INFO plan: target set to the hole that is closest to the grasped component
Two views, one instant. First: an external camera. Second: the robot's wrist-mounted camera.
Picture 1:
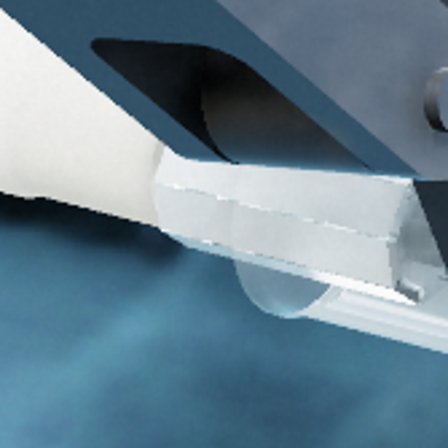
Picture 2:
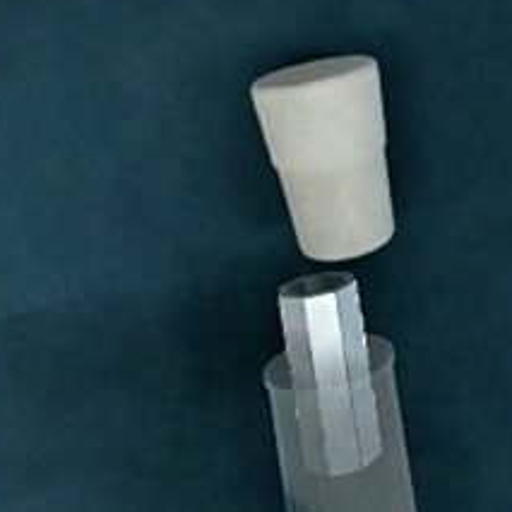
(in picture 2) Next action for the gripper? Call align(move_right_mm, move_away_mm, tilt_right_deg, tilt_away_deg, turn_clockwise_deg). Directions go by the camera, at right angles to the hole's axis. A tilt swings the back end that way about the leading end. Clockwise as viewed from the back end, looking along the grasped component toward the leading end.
align(6.1, 2.2, 3, 8, 0)
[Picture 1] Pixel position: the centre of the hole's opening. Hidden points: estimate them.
[191, 147]
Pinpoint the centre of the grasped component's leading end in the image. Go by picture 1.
[197, 175]
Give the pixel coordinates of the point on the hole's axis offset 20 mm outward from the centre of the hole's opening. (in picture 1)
[387, 215]
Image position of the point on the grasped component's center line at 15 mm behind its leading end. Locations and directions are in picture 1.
[338, 211]
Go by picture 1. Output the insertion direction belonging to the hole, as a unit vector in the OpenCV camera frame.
[-0.85, -0.28, 0.45]
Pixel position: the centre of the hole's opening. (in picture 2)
[348, 240]
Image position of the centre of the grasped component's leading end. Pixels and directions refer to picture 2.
[316, 284]
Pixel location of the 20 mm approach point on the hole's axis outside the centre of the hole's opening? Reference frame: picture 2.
[373, 364]
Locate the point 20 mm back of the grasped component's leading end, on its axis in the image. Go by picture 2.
[337, 422]
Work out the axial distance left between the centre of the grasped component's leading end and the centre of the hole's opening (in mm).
4.6 mm
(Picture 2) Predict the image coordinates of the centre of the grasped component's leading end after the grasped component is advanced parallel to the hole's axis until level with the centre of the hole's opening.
[310, 255]
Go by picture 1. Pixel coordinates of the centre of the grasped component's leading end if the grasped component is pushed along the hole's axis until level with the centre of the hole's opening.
[152, 160]
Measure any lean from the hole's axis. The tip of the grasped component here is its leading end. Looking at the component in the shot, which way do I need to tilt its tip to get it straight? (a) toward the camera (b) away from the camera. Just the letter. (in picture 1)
a
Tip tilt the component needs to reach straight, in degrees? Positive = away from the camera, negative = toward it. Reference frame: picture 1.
-7°
